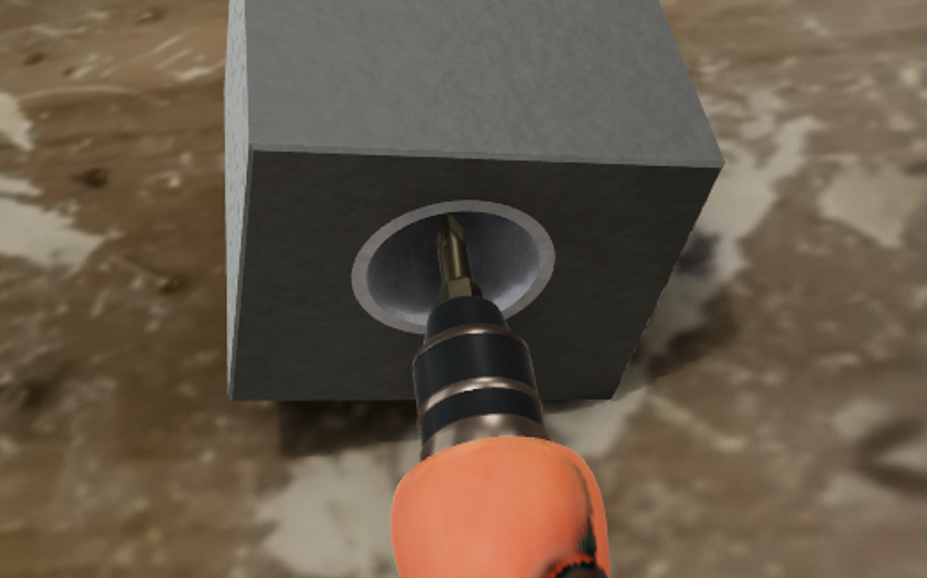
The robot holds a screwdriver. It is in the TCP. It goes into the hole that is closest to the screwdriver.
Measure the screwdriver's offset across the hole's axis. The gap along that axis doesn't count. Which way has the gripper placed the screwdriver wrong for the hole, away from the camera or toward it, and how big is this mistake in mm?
Toward the camera, 12 mm.
